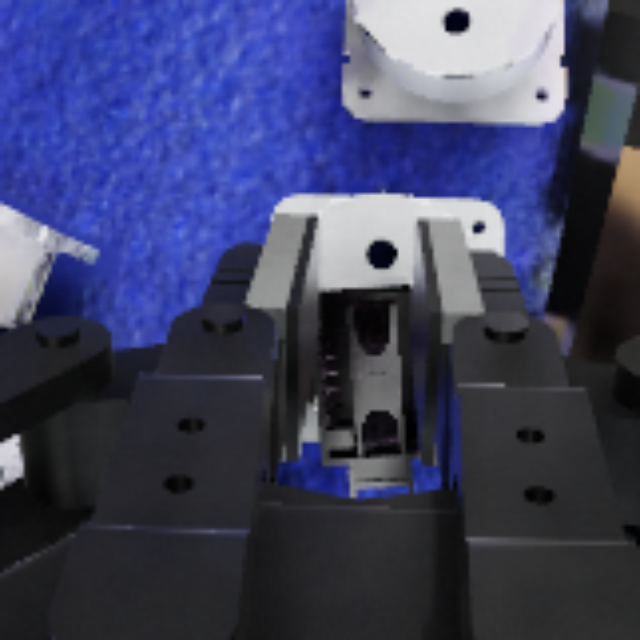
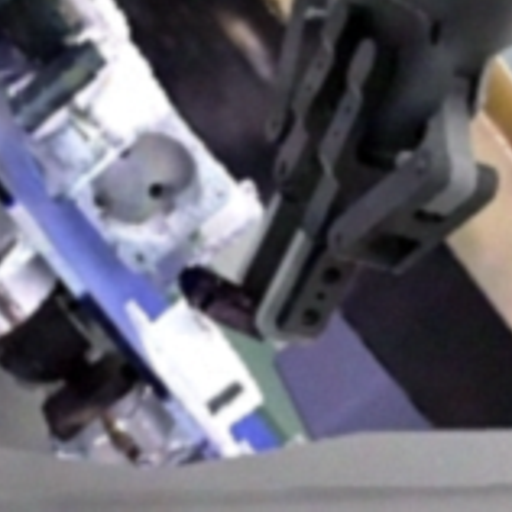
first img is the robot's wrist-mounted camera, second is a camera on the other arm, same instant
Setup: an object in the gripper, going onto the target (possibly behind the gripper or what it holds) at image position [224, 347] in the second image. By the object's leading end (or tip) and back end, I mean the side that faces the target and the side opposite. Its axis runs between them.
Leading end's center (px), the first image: (371, 378)
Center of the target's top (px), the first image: (379, 308)
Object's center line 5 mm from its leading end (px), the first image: (371, 386)
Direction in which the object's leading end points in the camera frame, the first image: [0.01, -0.03, 1.00]
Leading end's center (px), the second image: (219, 310)
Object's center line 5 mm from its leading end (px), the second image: (228, 298)
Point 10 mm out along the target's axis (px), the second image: (248, 328)
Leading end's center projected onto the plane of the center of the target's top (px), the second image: (203, 322)
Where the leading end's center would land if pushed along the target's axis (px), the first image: (373, 380)
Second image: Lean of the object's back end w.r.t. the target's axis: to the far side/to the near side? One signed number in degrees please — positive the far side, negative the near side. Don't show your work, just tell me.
-14.2
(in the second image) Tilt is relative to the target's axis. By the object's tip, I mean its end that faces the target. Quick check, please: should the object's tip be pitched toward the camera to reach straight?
Yes
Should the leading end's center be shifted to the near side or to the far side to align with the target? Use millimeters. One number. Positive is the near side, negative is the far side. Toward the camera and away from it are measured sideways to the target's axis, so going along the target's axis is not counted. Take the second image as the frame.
-7.3
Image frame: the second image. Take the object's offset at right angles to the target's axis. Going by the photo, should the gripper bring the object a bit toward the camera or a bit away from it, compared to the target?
A bit away from the camera, 7.3 mm.
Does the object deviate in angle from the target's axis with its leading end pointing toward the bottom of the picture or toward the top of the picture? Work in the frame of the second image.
Down
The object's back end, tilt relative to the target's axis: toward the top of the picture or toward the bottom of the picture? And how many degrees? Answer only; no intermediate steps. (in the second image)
Up, 12.8°
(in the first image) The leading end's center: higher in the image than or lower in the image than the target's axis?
Lower
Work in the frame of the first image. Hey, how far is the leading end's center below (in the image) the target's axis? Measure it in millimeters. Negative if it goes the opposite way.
+12.6
